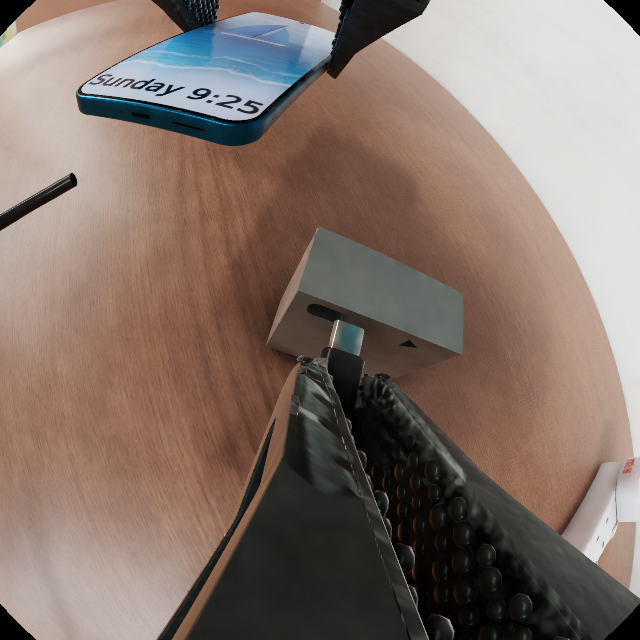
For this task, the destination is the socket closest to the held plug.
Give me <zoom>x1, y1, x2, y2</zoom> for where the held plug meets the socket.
<zoom>260, 260, 430, 430</zoom>
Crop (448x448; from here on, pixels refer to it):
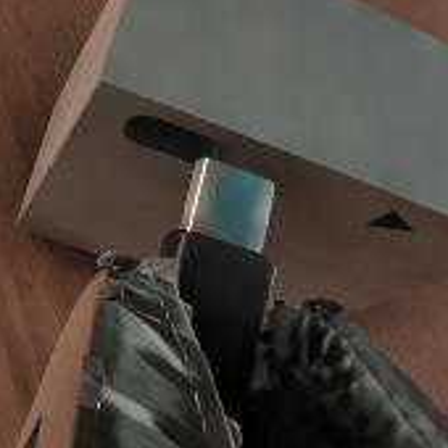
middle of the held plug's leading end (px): (236, 172)
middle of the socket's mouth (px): (178, 142)
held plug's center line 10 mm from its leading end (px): (214, 269)
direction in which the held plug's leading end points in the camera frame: [0.24, -0.89, 0.38]
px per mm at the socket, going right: 9.7
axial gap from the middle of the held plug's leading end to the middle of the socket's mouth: 3.4 mm
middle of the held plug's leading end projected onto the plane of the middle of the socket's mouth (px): (242, 142)
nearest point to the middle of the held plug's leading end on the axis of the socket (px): (171, 171)

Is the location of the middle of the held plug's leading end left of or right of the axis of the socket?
right

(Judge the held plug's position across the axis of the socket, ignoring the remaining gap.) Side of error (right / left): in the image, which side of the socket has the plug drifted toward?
Right

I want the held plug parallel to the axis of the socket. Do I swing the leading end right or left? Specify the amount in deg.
0 degrees

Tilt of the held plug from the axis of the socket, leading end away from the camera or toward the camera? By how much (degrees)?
2 degrees toward

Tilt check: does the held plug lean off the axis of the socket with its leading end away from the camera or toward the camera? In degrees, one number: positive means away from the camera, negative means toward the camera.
-2

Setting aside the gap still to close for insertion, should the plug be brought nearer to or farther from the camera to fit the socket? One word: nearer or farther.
farther

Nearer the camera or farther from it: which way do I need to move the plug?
Farther from it.
